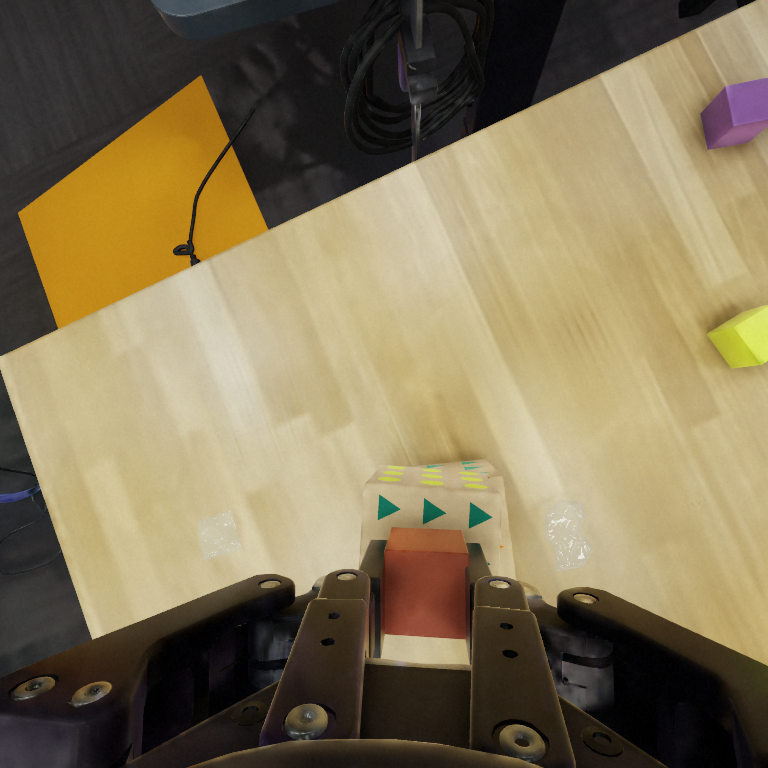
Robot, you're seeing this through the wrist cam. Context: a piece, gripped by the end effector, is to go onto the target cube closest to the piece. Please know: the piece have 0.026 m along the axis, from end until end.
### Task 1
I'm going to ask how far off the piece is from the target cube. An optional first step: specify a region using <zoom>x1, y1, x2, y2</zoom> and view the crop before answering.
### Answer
<zoom>220, 370, 570, 720</zoom>
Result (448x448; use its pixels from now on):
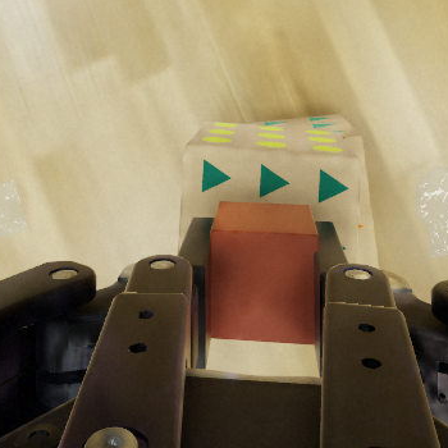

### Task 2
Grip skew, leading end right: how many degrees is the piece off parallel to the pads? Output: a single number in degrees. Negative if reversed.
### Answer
0

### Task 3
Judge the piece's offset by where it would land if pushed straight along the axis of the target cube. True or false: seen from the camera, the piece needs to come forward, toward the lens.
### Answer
False

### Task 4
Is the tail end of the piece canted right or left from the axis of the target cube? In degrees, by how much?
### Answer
right, 1 degree

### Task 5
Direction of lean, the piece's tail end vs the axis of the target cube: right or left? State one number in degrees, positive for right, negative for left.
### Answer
1

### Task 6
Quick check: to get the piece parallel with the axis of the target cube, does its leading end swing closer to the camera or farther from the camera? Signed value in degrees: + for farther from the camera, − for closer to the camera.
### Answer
0

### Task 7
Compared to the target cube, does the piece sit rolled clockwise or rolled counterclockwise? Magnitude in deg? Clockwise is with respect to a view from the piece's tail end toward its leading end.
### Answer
counterclockwise, 3 degrees

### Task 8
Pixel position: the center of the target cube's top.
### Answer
(266, 241)

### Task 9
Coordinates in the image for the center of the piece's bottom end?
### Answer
(263, 248)

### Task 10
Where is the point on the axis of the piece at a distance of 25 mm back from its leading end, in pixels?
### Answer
(263, 286)

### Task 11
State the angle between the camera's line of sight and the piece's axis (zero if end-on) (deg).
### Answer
19 degrees

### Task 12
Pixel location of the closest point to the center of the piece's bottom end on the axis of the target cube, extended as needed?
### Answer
(266, 257)

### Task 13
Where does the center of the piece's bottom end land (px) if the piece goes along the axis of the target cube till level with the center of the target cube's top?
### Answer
(263, 232)
